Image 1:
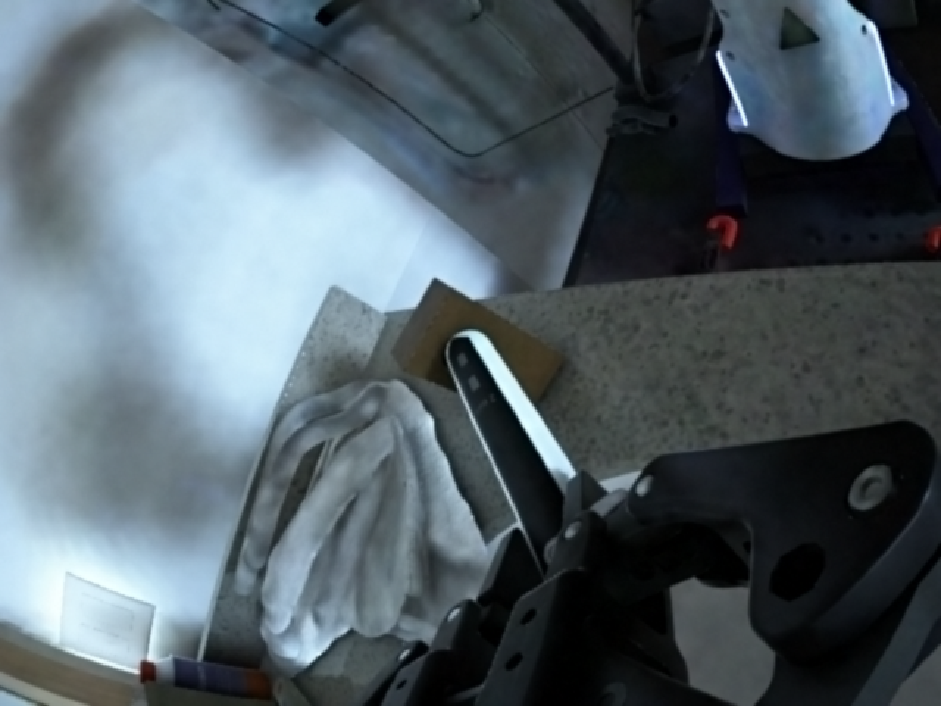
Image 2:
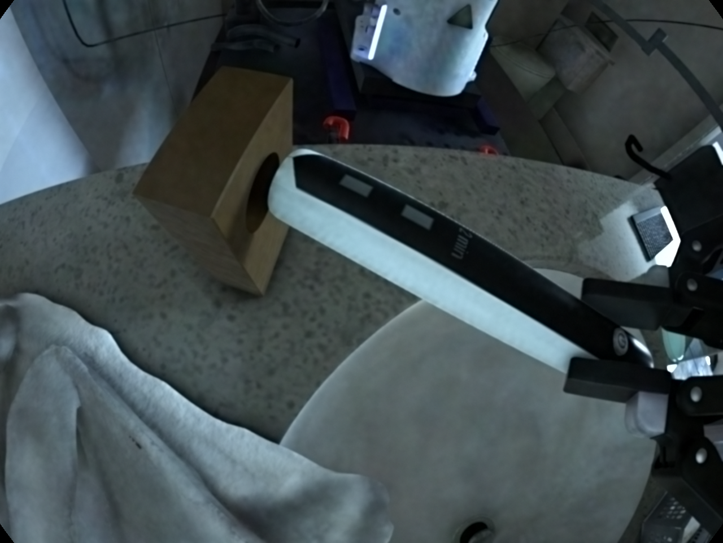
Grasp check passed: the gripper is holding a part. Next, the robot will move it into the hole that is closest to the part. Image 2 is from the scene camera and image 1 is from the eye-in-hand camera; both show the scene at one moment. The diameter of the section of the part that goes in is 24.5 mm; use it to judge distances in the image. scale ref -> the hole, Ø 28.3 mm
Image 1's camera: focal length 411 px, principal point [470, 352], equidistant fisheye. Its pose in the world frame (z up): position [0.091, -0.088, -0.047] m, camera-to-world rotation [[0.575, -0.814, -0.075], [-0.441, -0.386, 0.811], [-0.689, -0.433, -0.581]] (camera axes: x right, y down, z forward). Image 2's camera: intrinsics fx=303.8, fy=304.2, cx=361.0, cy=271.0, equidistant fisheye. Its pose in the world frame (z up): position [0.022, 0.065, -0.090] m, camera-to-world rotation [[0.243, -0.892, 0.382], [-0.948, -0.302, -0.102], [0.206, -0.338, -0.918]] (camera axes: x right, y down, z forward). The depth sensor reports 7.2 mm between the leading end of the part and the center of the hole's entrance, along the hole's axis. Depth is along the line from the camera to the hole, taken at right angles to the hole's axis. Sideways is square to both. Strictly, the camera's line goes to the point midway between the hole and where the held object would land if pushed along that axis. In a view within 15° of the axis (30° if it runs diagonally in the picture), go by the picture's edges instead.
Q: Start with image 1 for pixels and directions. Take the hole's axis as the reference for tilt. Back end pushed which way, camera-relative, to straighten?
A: Away from the camera.
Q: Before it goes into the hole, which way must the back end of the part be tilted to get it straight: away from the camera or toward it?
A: The back end must be tilted 2° away from the camera.
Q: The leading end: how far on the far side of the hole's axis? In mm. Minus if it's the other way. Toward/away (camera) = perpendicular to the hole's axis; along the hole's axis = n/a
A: -6
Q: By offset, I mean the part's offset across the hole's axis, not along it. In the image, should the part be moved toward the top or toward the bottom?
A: Bottom
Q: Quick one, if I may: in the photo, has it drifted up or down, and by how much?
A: Up, 2 mm
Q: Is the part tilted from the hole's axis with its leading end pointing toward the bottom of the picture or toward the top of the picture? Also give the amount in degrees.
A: up, 12°
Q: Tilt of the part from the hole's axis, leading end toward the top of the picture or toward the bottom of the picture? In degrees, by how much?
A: up, 12°
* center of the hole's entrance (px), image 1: [465, 352]
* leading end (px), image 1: [466, 348]
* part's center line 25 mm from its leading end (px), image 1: [481, 375]
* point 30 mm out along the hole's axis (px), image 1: [492, 376]
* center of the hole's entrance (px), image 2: [263, 193]
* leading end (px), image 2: [287, 181]
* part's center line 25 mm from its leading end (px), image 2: [358, 215]
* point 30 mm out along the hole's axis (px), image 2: [350, 220]
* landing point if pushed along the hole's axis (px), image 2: [266, 175]
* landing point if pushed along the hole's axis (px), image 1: [461, 343]
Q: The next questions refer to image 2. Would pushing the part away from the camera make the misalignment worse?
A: No
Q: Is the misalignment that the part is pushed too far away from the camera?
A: No
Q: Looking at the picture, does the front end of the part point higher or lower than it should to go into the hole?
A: higher
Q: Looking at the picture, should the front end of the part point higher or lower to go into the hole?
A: lower
